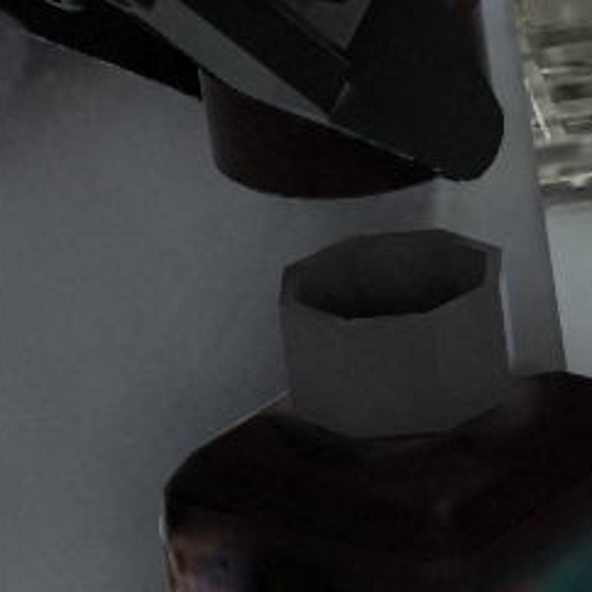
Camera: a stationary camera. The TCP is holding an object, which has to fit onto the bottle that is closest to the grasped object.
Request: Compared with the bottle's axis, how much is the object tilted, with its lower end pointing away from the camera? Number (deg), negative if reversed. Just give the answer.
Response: 0
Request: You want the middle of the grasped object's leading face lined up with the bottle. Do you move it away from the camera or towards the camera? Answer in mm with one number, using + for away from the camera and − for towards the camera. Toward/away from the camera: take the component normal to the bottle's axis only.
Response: -4.8
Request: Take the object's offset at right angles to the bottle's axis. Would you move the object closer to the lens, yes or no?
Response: Yes
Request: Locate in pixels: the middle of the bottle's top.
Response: (391, 276)
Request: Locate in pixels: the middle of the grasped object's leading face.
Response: (355, 144)
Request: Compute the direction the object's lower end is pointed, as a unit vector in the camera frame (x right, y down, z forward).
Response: [0.12, 0.92, 0.38]
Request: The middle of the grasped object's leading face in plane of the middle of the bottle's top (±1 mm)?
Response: no
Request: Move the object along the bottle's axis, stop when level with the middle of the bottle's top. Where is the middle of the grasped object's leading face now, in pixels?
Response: (370, 259)
